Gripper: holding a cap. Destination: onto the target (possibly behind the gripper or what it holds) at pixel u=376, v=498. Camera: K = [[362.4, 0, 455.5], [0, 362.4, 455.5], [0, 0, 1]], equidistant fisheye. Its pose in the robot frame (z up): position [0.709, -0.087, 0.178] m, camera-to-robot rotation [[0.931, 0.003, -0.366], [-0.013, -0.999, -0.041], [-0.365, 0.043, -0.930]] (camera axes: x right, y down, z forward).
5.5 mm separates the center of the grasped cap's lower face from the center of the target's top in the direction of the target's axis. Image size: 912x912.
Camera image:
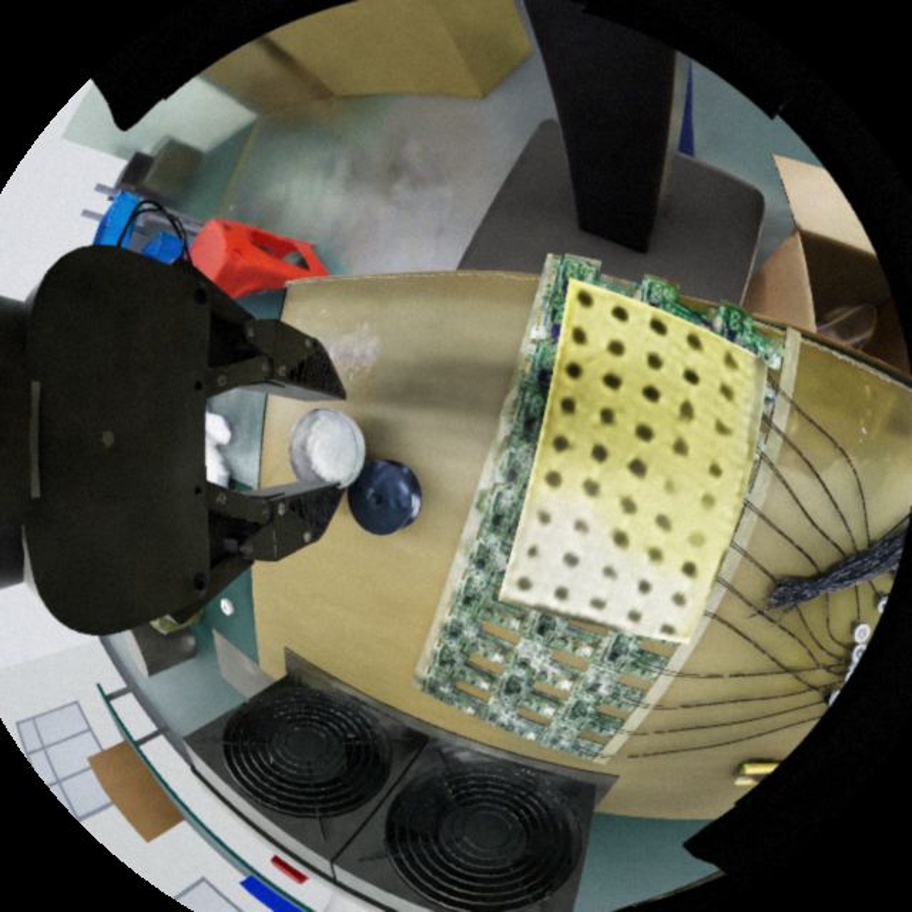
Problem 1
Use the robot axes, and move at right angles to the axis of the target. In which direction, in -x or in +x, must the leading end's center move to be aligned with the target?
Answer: +x
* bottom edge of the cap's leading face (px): (335, 491)
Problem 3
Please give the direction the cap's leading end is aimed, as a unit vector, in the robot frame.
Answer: [-0.18, 0.01, -0.98]
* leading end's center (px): (328, 450)
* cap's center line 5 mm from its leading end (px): (324, 451)
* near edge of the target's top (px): (409, 495)
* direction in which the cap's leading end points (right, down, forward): [0.20, -0.05, 0.98]
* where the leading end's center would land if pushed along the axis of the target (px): (335, 450)
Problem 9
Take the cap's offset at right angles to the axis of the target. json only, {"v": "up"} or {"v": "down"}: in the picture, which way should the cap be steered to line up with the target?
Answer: {"v": "down"}
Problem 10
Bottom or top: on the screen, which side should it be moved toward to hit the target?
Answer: bottom
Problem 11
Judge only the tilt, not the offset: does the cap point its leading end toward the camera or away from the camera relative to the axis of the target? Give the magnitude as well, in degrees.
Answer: away, 10 degrees
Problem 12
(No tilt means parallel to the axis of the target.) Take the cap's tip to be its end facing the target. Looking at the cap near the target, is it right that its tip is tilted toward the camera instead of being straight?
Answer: No
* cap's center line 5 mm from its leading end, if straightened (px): (322, 451)
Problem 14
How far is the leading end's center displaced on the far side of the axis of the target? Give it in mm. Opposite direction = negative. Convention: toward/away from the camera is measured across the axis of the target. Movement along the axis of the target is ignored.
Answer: +24
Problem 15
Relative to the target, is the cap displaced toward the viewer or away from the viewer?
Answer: Away from the viewer
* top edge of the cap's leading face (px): (323, 410)
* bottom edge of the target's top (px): (382, 535)
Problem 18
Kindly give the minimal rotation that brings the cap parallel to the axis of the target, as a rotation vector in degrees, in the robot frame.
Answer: [0, -10, 0]
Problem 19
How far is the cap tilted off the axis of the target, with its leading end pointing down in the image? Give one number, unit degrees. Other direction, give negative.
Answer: -2
